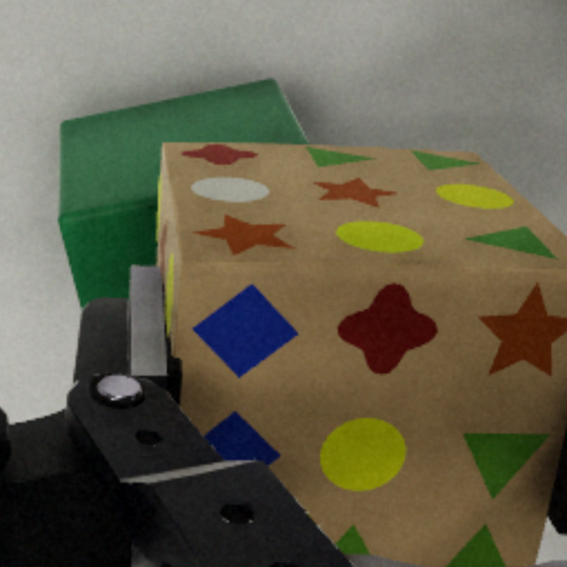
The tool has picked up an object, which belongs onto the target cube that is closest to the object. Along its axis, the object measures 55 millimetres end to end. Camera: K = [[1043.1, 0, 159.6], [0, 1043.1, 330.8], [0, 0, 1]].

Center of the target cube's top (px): x=210, y=306
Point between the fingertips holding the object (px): x=322, y=326
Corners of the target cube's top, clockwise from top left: x=55, y=218, x=324, y=163, x=348, y=383, x=111, y=430
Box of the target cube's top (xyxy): [55, 163, 348, 430]
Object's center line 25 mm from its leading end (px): x=327, y=350
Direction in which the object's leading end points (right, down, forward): [-0.02, -0.44, 0.90]
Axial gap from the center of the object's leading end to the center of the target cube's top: 0.99 cm
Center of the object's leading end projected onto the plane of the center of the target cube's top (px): x=294, y=261
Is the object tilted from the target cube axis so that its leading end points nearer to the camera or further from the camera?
Further
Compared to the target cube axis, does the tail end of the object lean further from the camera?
No
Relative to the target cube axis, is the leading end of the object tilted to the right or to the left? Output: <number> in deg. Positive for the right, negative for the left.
1
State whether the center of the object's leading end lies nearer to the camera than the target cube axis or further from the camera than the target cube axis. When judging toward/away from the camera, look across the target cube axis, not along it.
Nearer
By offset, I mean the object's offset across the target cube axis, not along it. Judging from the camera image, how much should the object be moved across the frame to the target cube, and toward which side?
17.6 mm toward the left
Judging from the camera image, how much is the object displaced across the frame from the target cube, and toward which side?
17.6 mm toward the right
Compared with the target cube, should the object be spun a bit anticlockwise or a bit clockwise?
anticlockwise
